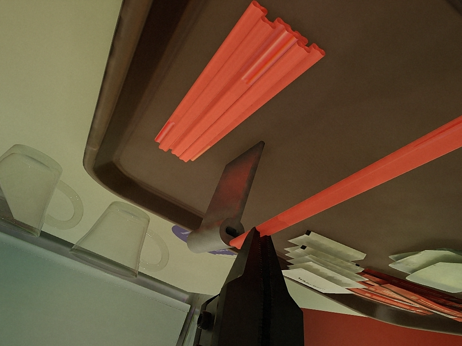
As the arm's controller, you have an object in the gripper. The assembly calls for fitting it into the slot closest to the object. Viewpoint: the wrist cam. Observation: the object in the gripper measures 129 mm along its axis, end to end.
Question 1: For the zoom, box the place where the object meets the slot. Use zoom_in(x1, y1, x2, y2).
zoom_in(190, 200, 290, 300)
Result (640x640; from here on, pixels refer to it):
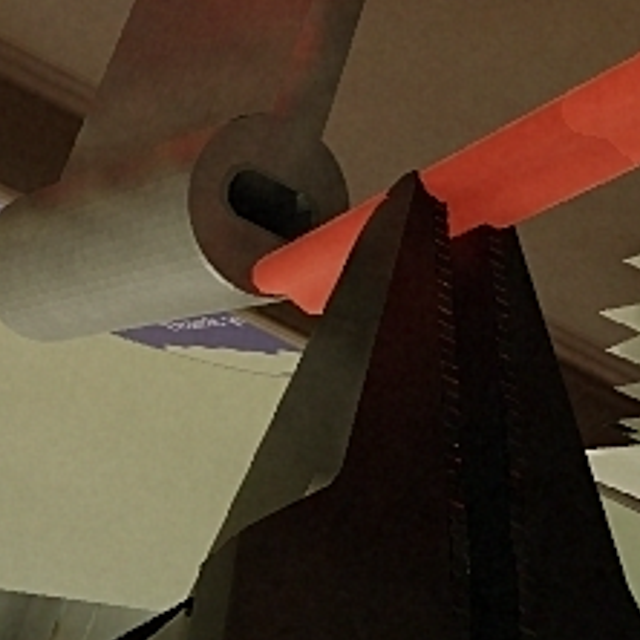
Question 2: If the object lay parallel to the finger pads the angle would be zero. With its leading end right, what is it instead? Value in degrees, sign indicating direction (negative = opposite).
0
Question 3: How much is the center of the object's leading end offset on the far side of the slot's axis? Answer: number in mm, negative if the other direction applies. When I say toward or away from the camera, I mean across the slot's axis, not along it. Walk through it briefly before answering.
Leading end at (290, 286), slot at (270, 205)
Gap along the axis ≈ 2.0 mm
Pushed straight in, it lands at (278, 288)
Its miss has a component of 11.1 px toward the camera
Scale that way ≈ 11.53 px/mm
Offset = 11.1 / 11.53 = 1.0 mm
Final answer: -1.0
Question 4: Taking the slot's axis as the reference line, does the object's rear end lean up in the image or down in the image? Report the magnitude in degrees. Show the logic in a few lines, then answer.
Leading end at (290, 286)
30 mm back along its center line: (494, 184)
If it were straight, that would be at (514, 242)
The difference has a component of 61.0 px up in the image
At about 16.25 px/mm, that's 61.0 / 16.25 = 3.8 mm
Its rear end leans asin(3.8 / 30) = 7° that way, so its leading end points down in the image
Final answer: up, 7°
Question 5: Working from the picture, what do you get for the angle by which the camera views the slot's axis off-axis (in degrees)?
28°
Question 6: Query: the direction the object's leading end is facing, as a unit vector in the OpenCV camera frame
[-0.42, 0.40, 0.82]
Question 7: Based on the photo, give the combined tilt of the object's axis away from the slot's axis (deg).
7°
